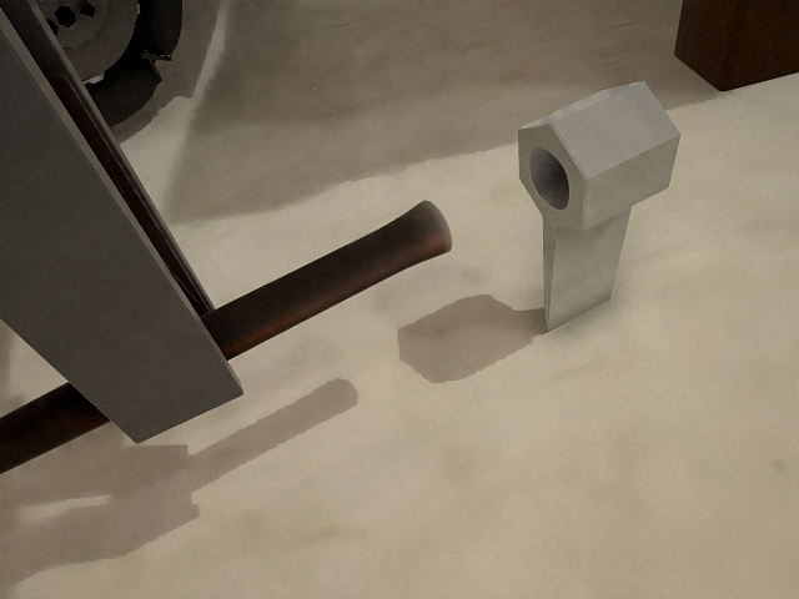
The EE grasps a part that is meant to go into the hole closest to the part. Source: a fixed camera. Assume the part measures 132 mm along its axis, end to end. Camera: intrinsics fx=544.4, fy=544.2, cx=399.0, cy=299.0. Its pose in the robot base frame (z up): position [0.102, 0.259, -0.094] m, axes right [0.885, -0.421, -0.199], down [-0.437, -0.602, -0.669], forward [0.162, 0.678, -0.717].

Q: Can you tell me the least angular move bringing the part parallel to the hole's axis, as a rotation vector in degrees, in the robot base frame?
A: [0, 1, -1]

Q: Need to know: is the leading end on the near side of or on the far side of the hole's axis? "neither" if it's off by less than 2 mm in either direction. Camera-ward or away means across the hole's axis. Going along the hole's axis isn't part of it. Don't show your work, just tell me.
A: neither

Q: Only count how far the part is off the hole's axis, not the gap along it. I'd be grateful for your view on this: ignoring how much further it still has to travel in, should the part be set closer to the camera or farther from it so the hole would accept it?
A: closer

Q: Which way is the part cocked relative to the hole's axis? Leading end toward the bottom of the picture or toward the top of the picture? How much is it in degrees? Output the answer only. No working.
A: 1° up

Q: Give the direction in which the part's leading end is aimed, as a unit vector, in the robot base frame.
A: [1.00, 0.01, 0.02]

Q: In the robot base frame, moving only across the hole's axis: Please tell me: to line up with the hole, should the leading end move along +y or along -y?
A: -y

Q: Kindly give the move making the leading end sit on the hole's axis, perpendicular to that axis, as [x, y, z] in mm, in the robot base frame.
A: [0.0, -1.6, -0.1]

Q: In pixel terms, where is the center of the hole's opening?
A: (548, 178)

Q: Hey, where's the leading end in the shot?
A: (441, 223)

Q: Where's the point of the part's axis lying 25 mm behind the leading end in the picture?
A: (334, 277)

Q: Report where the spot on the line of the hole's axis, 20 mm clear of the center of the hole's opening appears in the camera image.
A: (467, 217)

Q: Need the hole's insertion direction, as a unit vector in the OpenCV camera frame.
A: [0.88, -0.44, 0.16]

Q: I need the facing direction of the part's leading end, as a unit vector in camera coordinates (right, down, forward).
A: [0.88, -0.46, 0.16]

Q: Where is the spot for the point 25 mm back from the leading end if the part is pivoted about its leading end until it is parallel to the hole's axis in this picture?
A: (332, 275)

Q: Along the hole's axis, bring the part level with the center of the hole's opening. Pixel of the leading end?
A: (544, 175)

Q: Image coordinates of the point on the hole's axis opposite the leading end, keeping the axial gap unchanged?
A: (445, 228)
